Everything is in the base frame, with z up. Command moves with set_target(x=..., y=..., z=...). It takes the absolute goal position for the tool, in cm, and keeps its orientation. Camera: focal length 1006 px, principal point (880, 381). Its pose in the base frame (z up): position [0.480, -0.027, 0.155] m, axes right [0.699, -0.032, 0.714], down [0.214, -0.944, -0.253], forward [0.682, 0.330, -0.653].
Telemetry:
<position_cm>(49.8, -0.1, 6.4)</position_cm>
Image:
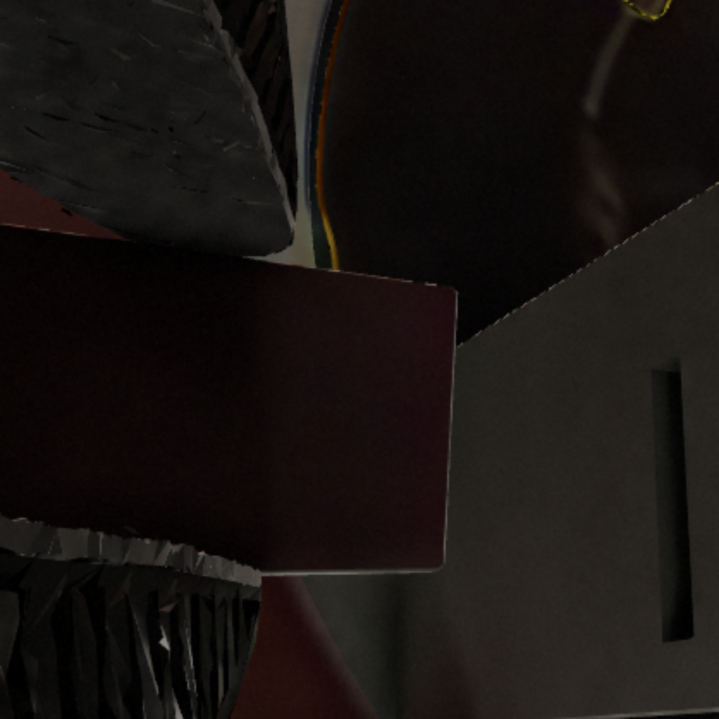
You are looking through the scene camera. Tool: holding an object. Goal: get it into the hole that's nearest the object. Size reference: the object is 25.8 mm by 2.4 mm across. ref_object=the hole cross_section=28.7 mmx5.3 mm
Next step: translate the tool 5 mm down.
set_target(x=49.8, y=-0.1, z=5.9)
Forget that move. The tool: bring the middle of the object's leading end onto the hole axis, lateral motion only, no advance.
set_target(x=49.9, y=-0.7, z=6.7)
